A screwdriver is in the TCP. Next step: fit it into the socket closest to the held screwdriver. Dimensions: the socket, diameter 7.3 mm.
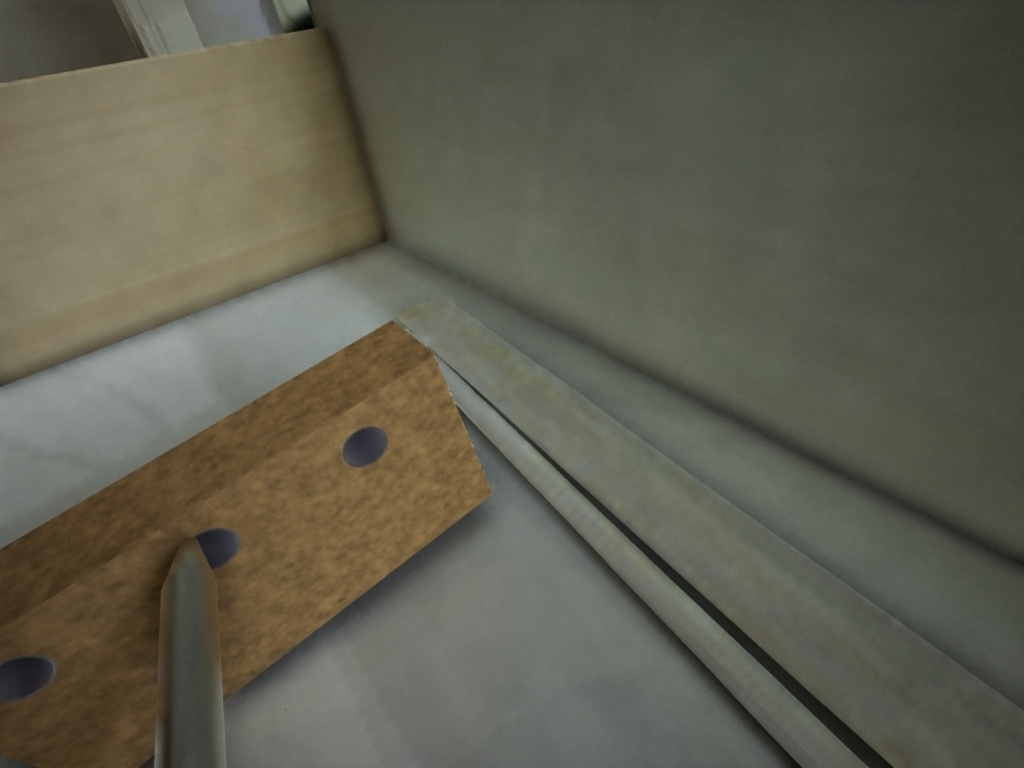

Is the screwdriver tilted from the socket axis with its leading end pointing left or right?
Right
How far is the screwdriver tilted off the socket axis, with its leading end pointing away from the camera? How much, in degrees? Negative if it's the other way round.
-7
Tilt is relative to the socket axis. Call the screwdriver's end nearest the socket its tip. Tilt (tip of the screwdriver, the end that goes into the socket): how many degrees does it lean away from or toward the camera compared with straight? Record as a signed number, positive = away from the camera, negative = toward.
-7°
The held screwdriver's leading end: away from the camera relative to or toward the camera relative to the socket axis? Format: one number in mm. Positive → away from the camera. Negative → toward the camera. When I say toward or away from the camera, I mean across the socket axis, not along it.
-4.0
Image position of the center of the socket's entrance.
(211, 550)
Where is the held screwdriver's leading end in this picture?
(189, 542)
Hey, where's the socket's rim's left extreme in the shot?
(183, 560)
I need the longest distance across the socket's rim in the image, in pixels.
57 px
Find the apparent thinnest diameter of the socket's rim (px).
36 px
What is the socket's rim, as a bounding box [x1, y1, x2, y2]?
[183, 530, 237, 569]
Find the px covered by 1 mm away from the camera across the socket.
4.9
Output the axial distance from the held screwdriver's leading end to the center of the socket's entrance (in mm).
1.2 mm
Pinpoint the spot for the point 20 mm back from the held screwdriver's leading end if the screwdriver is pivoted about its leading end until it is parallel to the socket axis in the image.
(217, 648)
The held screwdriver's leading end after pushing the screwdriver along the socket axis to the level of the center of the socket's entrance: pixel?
(187, 536)
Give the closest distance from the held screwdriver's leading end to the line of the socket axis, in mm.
4.7 mm
